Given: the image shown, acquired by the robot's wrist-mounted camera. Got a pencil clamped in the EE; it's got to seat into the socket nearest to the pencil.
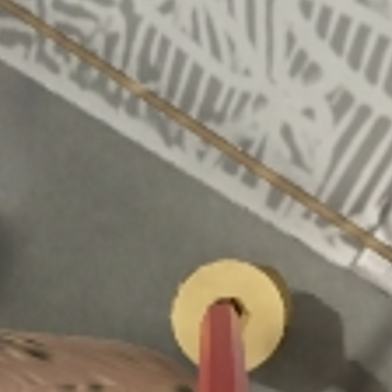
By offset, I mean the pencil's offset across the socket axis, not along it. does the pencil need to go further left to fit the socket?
no

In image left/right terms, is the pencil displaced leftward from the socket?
Yes

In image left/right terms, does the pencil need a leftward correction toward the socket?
No

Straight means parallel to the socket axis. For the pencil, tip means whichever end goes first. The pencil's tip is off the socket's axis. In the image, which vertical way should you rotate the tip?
Down

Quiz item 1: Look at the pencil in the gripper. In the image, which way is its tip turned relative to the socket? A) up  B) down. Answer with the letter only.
A

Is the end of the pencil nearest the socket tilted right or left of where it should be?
right

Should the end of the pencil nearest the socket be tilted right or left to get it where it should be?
left

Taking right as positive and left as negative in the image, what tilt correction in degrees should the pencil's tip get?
-2°
